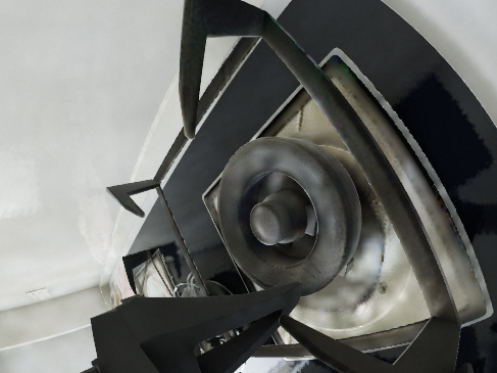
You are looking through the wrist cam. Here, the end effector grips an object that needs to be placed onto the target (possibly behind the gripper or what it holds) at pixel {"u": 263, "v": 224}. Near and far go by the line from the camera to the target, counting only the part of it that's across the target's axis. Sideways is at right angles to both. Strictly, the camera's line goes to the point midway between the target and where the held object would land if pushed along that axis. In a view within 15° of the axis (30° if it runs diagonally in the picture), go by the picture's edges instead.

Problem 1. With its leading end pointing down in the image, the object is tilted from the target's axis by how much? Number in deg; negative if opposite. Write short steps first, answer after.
Leading end at (248, 231)
50 mm back along its center line: (192, 253)
If it were straight, that would be at (192, 251)
The difference has a component of 1.5 px down in the image
At about 1.6 px/mm, that's 1.5 / 1.6 = 0.9 mm
Its back end leans asin(0.9 / 50) = 1° that way, so its leading end points up in the image
So: -1

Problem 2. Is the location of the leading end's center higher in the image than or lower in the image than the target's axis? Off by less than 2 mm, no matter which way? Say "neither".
neither

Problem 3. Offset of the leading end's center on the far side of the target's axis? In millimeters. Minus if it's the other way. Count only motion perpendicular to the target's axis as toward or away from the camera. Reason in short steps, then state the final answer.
Leading end at (248, 231), target at (263, 224)
Gap along the axis ≈ 6.3 mm
Pushed straight on, it lands at (254, 228)
Its miss has a component of 10.1 px away from the camera
Scale that way ≈ 0.94 px/mm
Offset = 10.1 / 0.94 = 10.7 mm
So: 10.7
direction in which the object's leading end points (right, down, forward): [0.73, -0.17, 0.67]
